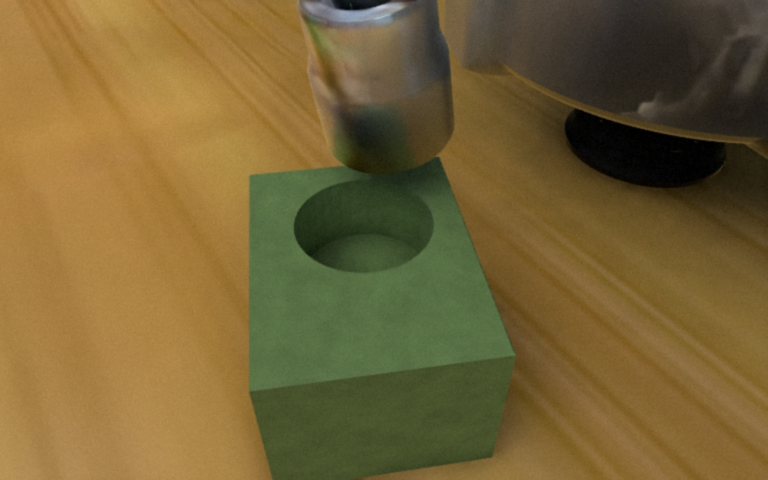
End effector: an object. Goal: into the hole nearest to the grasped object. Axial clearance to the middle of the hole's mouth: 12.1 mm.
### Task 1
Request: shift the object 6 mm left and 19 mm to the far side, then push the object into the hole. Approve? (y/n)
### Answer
No. That move goes the wrong way. Swing the object's back end 8 degrees right and 6 degrees to the far side, pivoting on its leading end. Shift the object 6 mm left and 19 mm to the near side. Then guide it straight in.

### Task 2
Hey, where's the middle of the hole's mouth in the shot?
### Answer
[363, 222]

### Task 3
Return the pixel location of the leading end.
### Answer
[390, 131]

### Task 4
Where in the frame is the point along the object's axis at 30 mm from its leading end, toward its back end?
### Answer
[369, 14]

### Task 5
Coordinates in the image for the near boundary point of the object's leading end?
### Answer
[392, 175]

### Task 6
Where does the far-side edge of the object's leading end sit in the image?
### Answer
[388, 93]

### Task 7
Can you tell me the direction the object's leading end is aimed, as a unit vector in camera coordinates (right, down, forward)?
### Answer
[0.15, 0.65, 0.74]

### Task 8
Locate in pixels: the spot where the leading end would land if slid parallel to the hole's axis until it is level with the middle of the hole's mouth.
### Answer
[390, 172]

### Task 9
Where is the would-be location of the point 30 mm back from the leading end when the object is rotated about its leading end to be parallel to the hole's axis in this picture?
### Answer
[390, 6]
